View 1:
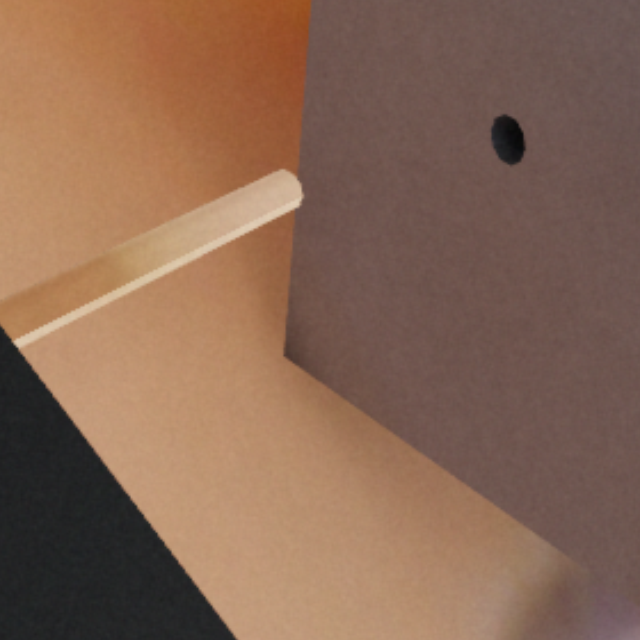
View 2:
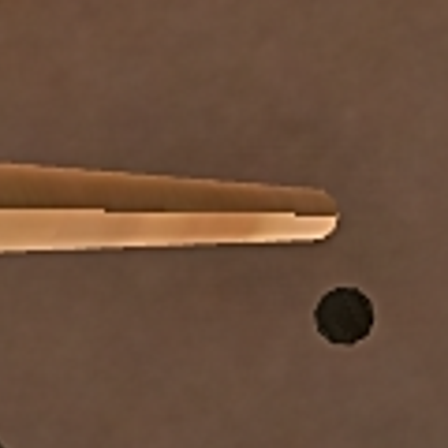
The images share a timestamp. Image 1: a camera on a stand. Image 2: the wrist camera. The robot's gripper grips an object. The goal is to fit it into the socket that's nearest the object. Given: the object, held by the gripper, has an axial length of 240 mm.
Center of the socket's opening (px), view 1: [507, 139]
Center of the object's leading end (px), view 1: [285, 189]
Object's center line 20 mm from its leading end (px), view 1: [140, 260]
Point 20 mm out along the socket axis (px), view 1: [346, 183]
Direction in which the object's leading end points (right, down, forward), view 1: [0.50, -0.29, 0.82]
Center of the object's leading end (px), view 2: [313, 213]
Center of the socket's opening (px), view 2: [344, 316]
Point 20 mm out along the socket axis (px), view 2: [314, 264]
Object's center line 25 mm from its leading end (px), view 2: [229, 212]
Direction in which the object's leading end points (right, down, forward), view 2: [0.18, -0.08, 0.98]
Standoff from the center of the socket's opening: 25 mm
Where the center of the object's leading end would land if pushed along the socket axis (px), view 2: [350, 283]
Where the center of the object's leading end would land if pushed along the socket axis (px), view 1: [488, 135]

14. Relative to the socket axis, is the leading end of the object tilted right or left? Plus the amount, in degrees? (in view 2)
Right, 6 degrees

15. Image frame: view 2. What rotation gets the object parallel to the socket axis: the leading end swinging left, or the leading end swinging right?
Left

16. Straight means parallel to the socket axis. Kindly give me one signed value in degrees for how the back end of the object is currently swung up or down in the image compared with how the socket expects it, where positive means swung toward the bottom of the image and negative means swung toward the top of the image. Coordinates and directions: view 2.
+13°

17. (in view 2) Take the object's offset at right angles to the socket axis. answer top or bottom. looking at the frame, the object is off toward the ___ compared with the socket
top

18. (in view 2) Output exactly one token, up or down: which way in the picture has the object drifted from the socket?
up

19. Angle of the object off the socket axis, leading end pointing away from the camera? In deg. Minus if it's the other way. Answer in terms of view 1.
12

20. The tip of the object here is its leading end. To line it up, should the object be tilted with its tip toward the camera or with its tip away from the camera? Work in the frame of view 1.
Tilt it 12° with its tip toward the camera.
